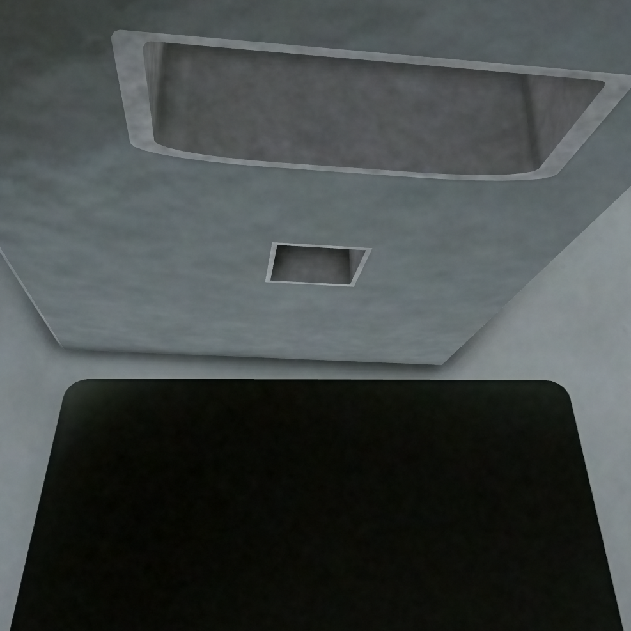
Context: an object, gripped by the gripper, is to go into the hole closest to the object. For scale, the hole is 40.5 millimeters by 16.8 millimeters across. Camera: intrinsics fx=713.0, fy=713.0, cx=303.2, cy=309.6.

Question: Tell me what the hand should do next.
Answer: Tilt the object's rear end 13° to the far side, pivoting on its leading end. Roll it 9° clockwise, as seen from its rear end. Move the object 5 mm right and 2 mm to the near side. Then guide it straight in.

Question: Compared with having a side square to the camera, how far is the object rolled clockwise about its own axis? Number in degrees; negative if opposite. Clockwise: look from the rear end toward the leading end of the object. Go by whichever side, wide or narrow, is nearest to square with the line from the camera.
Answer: -1
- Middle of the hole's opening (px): (363, 120)
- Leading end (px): (315, 417)
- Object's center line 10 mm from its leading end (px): (314, 535)
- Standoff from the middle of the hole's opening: 28 mm
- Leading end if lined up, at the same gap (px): (372, 411)
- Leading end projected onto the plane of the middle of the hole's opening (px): (315, 136)
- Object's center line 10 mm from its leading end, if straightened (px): (315, 540)
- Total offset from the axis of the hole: 5 mm
